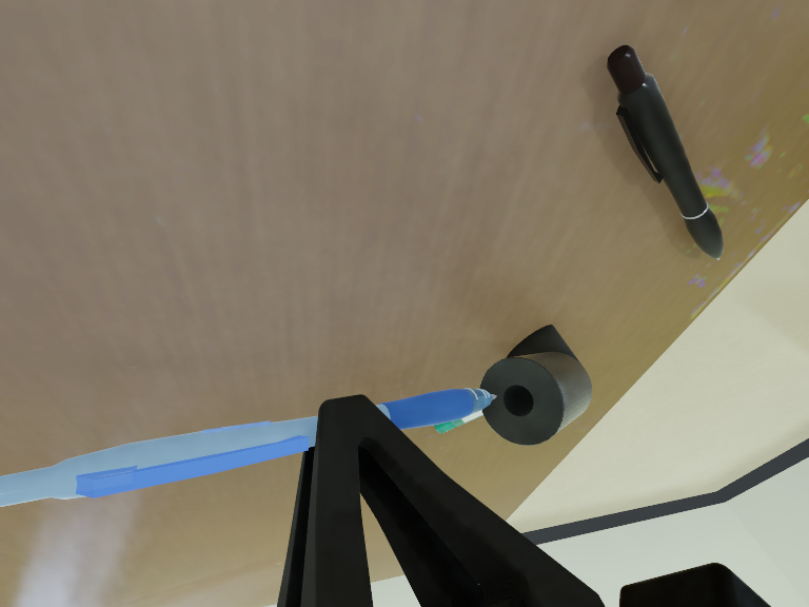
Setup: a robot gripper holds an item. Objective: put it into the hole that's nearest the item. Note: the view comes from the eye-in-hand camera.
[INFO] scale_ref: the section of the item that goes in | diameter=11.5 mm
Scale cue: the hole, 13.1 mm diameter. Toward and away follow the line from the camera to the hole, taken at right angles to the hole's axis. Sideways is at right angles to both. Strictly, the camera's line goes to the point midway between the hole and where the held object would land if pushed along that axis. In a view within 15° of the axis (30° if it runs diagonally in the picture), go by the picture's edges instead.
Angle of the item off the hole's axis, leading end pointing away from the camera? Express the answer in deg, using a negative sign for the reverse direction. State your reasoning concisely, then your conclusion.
If it were straight, the item would be seen about 26° from end-on
It's seen about 41° from end-on
Its back end leans 41 - 26 = 15° farther from the camera, so its leading end points closer to the camera
Answer: -15

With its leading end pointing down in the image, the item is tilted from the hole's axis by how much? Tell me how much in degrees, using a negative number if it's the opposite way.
+5

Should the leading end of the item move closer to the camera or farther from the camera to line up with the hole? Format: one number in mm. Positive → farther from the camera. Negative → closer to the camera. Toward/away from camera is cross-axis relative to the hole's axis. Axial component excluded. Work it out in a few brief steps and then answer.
Leading end at (496, 396), hole at (518, 400)
Gap along the axis ≈ 9.3 mm
Pushed straight in, it lands at (505, 393)
Its miss has a component of 9.0 px farther from the camera
Scale that way ≈ 2.14 px/mm
Offset = 9.0 / 2.14 = 4.2 mm
Answer: -4.2

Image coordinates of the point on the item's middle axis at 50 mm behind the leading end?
(398, 414)

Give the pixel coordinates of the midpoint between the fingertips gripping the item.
(335, 408)

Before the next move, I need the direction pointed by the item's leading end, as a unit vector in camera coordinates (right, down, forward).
[0.81, 0.03, 0.59]

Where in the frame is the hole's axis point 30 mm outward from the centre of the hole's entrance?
(487, 413)

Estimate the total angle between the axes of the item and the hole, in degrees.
16°
